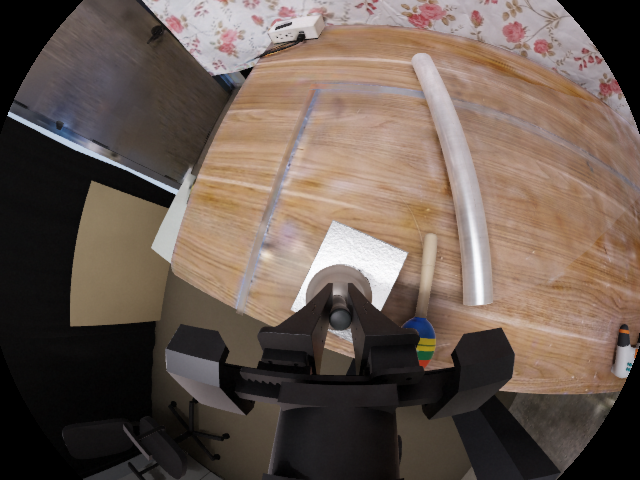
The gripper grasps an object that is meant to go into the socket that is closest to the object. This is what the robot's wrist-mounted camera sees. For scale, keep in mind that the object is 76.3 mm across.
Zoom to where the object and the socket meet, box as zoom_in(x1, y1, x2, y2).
zoom_in(220, 170, 420, 370)
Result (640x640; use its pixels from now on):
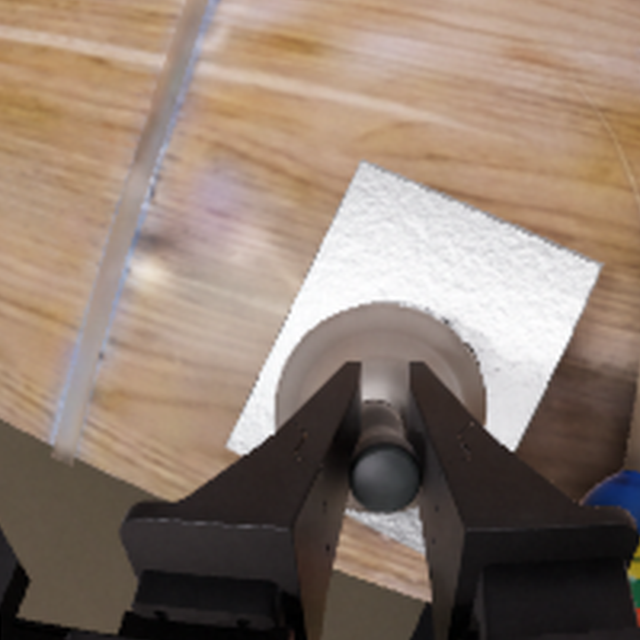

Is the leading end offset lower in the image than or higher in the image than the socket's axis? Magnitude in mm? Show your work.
Leading end at (380, 409), socket at (388, 395)
Gap along the axis ≈ 32.6 mm
Pushed straight in, it lands at (396, 403)
Its miss has a component of 7.2 px toward the bottom of the picture
Scale that way ≈ 2.49 px/mm
Offset = 7.2 / 2.49 = 2.9 mm
So: lower, 2.9 mm

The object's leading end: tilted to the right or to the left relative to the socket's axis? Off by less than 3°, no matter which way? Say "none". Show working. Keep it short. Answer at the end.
Leading end at (380, 409)
50 mm back along its center line: (381, 427)
If it were straight, that would be at (346, 423)
The difference has a component of 33.9 px to the right
At about 3.39 px/mm, that's 33.9 / 3.39 = 10.0 mm
Its back end leans asin(10.0 / 50) = 12° that way, so its leading end points to the left
So: left

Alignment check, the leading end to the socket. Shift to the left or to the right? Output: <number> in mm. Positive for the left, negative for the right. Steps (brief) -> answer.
Leading end at (380, 409), socket at (388, 395)
Gap along the axis ≈ 32.6 mm
Pushed straight in, it lands at (396, 403)
Its miss has a component of 8.3 px to the right
Scale that way ≈ 2.48 px/mm
Offset = 8.3 / 2.48 = 3.3 mm
So: +3.3

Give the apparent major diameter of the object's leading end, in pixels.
214 px

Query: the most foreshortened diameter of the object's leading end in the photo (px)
209 px

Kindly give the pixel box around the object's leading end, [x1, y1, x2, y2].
[273, 303, 486, 513]

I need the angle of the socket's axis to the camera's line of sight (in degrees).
11°
